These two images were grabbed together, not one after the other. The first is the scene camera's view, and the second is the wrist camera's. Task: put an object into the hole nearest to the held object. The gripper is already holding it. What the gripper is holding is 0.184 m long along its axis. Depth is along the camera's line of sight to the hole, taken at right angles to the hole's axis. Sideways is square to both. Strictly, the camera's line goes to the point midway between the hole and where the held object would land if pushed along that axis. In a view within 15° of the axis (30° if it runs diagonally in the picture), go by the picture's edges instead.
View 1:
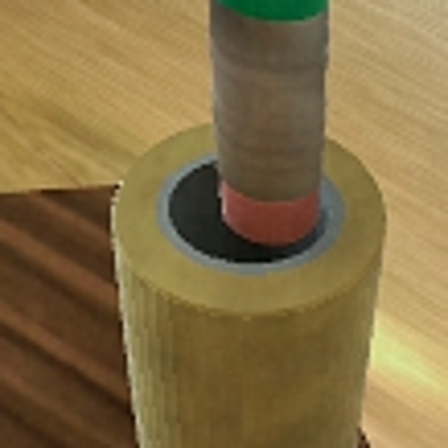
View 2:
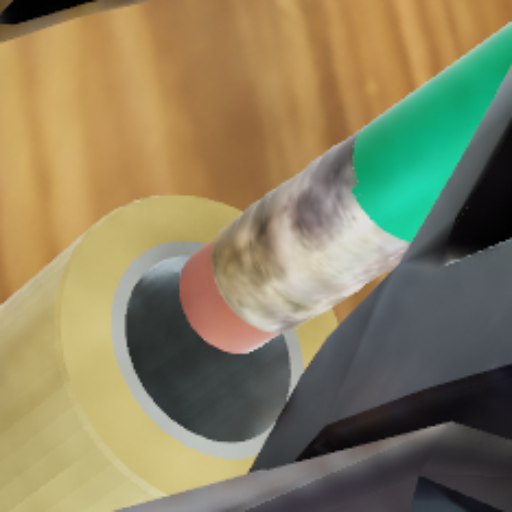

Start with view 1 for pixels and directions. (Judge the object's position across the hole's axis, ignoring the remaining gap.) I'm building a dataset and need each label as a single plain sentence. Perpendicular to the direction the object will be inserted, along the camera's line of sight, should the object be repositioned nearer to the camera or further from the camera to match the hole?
It should be repositioned further from the camera.
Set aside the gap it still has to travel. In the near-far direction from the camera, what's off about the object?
It's too near the camera.
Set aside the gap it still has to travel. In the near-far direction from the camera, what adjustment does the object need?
Move it farther from the camera.
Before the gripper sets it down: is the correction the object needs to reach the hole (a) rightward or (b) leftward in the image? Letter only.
b
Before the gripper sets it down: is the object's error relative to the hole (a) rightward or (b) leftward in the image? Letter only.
a
